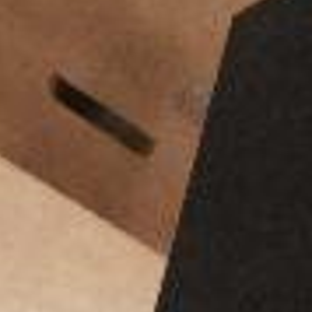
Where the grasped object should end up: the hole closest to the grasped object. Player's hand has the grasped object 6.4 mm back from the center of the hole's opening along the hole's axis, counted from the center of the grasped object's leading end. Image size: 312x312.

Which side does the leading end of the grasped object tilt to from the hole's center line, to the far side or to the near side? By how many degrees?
far side, 2°

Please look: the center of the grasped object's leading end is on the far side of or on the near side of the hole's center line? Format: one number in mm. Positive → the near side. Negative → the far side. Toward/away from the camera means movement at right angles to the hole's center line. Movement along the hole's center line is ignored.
-7.0

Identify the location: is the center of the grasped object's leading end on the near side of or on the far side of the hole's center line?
far side

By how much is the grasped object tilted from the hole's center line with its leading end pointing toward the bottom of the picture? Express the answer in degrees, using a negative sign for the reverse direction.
-2

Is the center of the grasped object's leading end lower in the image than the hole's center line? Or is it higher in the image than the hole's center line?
lower
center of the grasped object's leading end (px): (201, 129)
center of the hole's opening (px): (102, 117)
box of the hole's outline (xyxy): [56, 76, 148, 152]
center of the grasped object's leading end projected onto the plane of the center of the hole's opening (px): (165, 147)
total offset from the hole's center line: 9.4 mm
